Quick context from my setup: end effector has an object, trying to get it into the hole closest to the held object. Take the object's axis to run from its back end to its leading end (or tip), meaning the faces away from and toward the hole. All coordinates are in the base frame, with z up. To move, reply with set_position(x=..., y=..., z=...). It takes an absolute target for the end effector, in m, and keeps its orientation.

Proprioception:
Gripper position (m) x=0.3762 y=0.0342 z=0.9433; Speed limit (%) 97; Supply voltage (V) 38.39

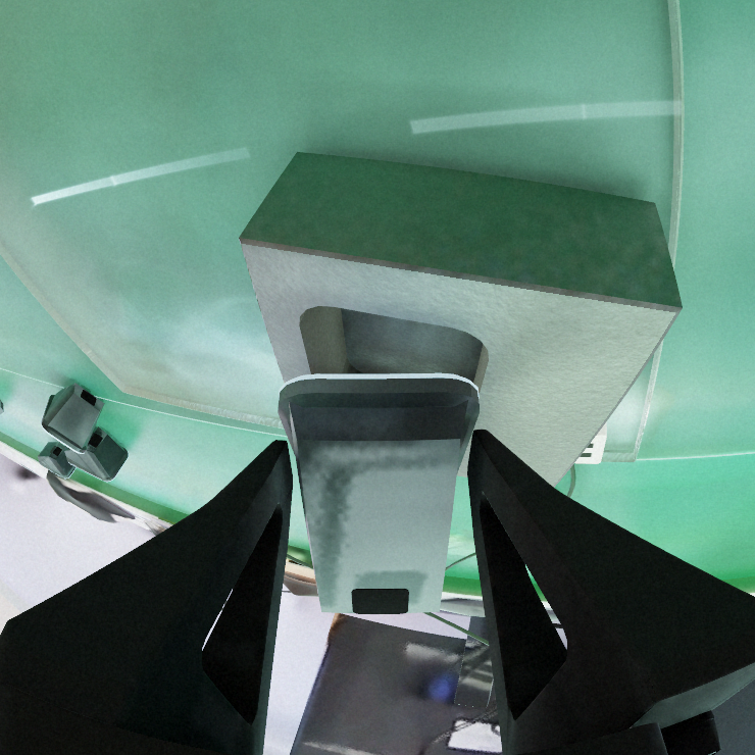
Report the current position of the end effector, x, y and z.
x=0.3762 y=0.0342 z=0.9433
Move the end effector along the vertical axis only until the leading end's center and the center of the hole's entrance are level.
set_position(x=0.3762, y=0.0342, z=0.9319)
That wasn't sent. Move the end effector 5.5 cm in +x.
set_position(x=0.4312, y=0.0342, z=0.9433)
